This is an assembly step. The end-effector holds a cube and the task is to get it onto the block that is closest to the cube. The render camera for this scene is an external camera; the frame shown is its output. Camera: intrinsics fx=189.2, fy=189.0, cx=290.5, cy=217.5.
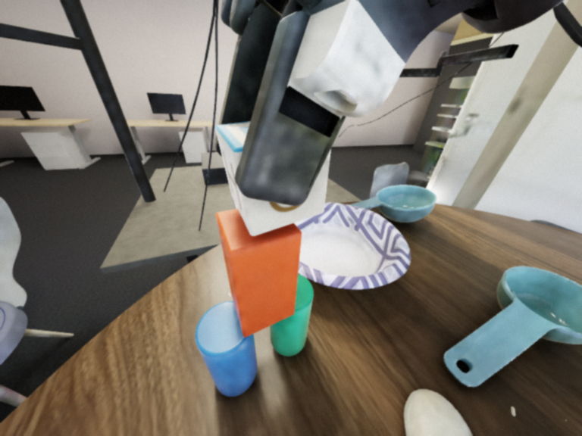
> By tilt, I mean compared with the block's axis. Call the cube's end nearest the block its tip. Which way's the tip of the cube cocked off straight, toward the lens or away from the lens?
Away
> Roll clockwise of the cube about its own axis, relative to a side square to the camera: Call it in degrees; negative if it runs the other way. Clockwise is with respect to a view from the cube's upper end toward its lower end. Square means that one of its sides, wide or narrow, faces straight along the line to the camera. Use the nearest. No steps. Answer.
-20
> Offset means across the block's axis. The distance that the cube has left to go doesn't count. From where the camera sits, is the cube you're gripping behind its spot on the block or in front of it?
Behind
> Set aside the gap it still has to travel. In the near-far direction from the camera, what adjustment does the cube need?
Move it nearer the camera.
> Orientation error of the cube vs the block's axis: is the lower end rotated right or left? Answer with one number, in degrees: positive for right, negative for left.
4
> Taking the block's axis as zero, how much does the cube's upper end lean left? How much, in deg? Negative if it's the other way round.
4
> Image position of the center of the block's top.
[256, 221]
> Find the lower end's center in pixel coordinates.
[275, 204]
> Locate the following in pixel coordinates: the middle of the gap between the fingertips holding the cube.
[252, 175]
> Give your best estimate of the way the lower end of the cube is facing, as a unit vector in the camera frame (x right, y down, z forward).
[0.02, 0.78, 0.62]
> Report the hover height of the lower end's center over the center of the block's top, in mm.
6 mm
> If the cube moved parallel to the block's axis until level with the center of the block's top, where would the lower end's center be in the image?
[275, 217]
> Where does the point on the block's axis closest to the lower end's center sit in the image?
[255, 208]
